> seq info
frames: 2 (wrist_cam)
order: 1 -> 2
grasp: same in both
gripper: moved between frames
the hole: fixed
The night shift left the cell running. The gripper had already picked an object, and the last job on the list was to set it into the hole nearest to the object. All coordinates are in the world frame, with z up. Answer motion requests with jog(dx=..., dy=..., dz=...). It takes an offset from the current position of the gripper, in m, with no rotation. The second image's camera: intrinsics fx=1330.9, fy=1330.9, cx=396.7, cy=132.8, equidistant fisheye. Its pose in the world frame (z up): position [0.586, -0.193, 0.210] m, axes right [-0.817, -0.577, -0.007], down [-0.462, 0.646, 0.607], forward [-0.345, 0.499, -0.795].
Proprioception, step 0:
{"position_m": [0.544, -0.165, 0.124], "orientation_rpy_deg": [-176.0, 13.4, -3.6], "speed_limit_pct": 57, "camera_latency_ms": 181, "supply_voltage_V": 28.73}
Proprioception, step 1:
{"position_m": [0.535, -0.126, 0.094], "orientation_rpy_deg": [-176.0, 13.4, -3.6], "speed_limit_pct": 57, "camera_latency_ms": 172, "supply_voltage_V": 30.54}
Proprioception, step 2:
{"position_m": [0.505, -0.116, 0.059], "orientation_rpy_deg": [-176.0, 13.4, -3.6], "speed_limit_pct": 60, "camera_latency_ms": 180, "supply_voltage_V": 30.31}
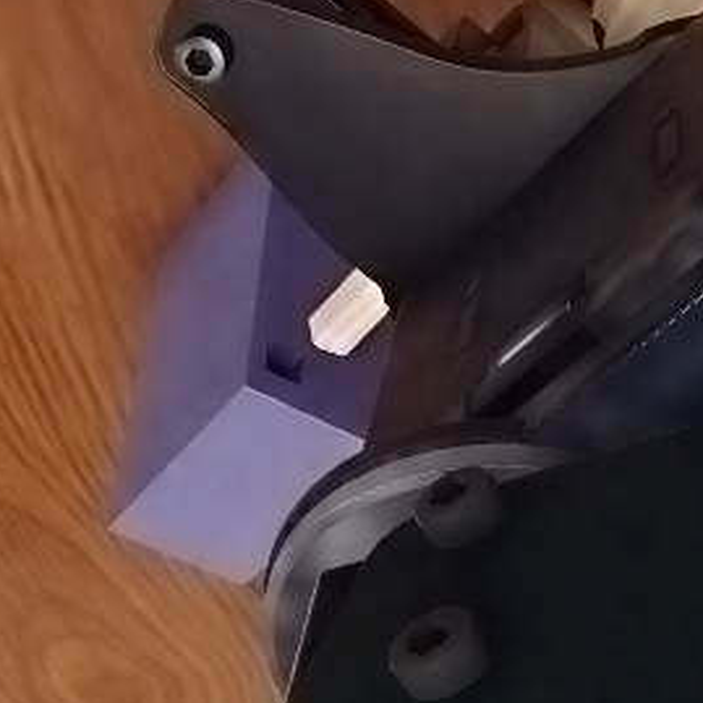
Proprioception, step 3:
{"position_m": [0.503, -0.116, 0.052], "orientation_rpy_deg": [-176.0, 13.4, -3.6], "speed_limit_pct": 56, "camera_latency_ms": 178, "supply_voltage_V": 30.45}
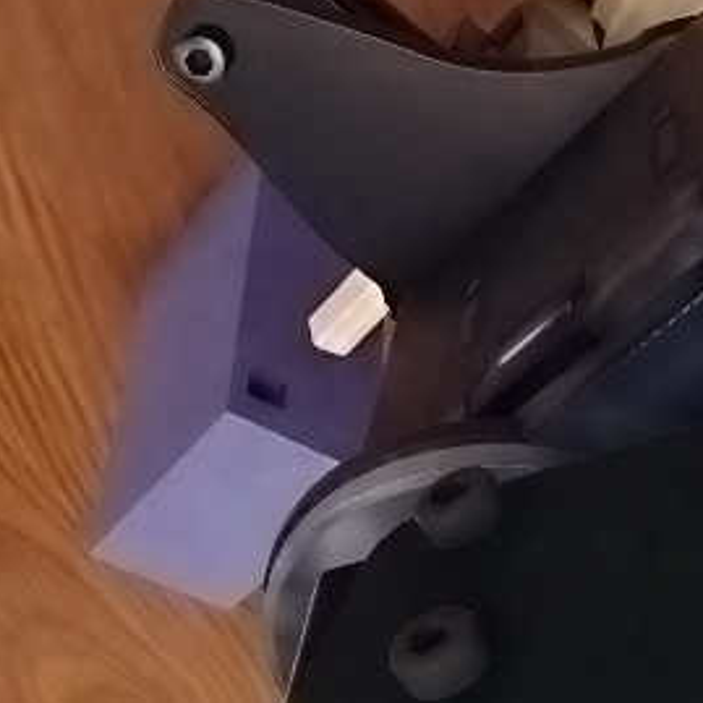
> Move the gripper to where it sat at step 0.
jog(dx=0.041, dy=-0.049, dz=0.072)
